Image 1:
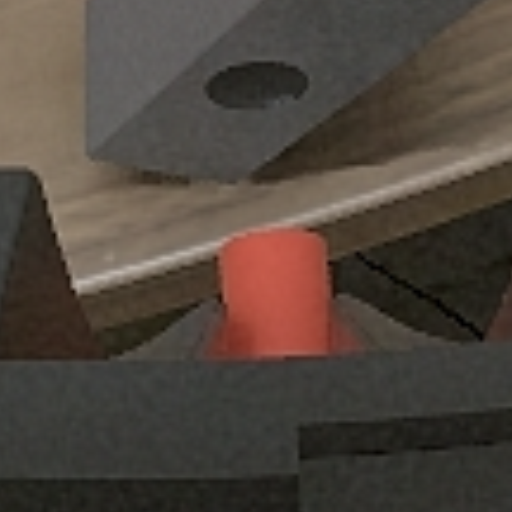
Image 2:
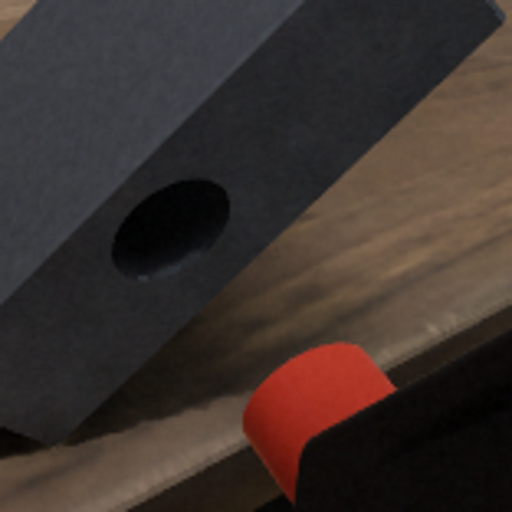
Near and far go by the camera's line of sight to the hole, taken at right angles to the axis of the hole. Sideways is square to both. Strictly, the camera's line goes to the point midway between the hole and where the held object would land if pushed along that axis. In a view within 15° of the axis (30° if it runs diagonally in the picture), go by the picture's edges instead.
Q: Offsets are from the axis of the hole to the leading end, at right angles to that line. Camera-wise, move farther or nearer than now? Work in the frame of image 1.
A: Farther

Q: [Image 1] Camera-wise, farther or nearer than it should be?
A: Nearer
